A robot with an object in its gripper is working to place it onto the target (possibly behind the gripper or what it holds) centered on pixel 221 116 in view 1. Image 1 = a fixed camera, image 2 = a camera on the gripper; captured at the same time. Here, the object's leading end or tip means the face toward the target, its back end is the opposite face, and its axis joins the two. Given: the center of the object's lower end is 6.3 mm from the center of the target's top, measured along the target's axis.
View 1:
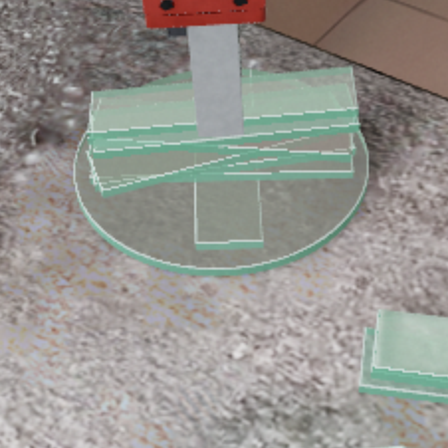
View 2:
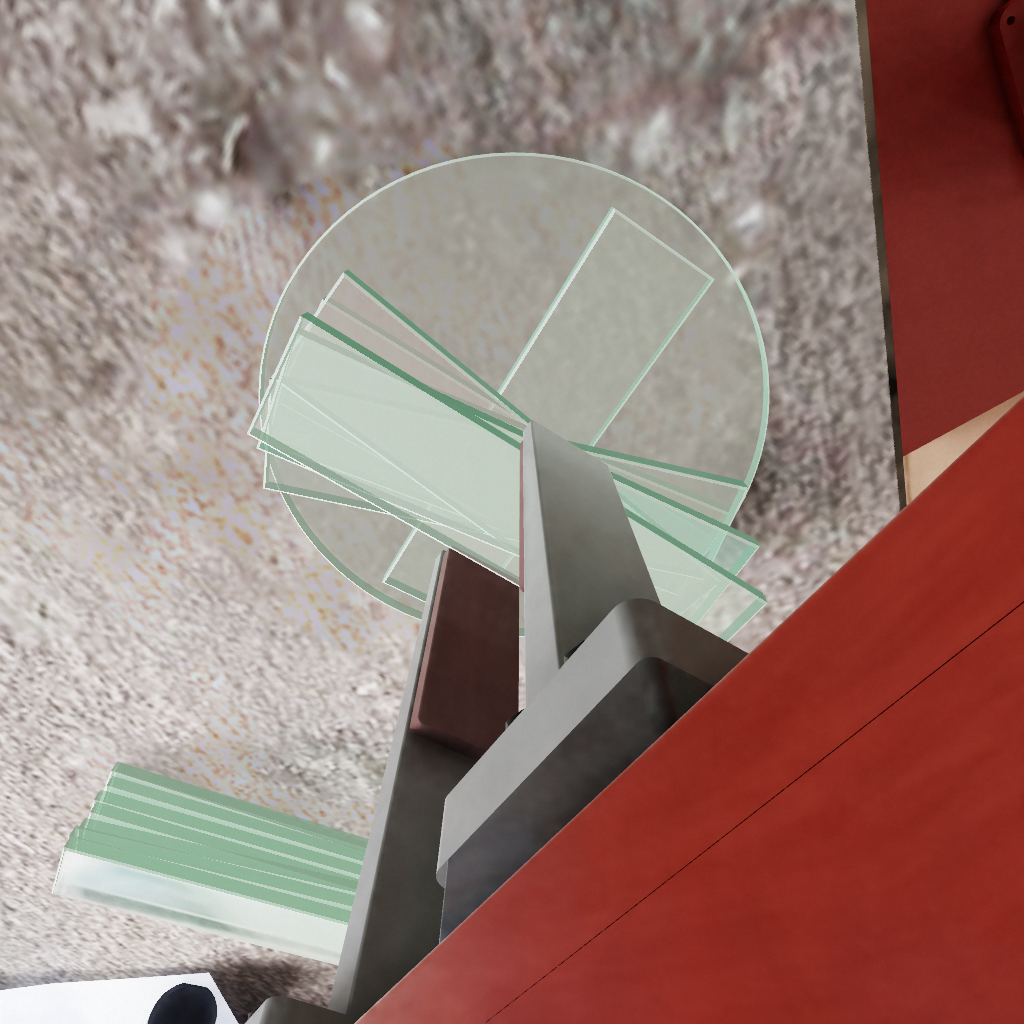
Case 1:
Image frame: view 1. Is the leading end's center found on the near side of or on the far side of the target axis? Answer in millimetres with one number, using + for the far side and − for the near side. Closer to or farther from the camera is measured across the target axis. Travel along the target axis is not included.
0

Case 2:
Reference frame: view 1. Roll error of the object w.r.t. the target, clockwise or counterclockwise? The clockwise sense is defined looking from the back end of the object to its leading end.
clockwise

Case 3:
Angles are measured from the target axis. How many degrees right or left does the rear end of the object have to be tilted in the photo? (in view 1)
4° right.

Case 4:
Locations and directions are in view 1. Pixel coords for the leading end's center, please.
(220, 106)

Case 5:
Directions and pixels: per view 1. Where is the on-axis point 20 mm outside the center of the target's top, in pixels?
(219, 83)

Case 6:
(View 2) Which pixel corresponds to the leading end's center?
(518, 513)

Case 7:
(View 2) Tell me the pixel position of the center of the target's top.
(518, 500)

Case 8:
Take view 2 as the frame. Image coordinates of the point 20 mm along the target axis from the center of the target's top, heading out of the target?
(519, 543)

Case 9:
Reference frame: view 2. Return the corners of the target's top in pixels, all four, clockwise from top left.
(291, 330), (762, 546), (694, 631), (253, 449)

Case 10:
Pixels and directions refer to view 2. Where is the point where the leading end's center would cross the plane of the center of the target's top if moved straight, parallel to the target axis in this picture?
(518, 500)

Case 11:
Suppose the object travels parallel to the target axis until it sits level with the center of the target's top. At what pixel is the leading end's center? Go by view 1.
(221, 117)
